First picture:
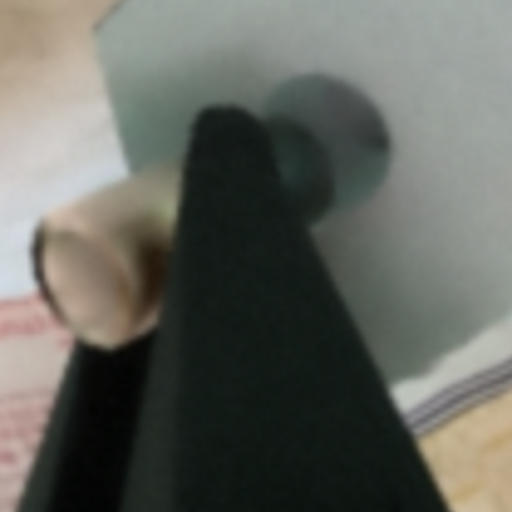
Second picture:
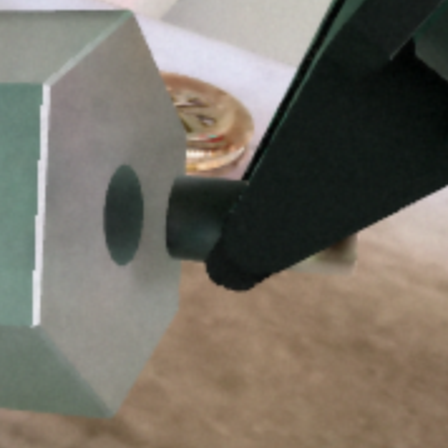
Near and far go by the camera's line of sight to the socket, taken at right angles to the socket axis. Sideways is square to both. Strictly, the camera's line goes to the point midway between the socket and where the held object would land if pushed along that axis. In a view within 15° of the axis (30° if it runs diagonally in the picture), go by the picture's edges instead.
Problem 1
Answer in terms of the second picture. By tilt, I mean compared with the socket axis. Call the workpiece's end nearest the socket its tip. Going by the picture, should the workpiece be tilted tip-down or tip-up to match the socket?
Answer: tip-down
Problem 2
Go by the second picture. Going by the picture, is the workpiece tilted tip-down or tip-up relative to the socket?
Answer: tip-up
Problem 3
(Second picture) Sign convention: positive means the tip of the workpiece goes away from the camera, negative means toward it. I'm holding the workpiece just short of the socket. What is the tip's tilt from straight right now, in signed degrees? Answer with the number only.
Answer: -9
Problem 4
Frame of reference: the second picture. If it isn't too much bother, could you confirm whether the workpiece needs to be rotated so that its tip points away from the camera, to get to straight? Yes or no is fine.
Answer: Yes
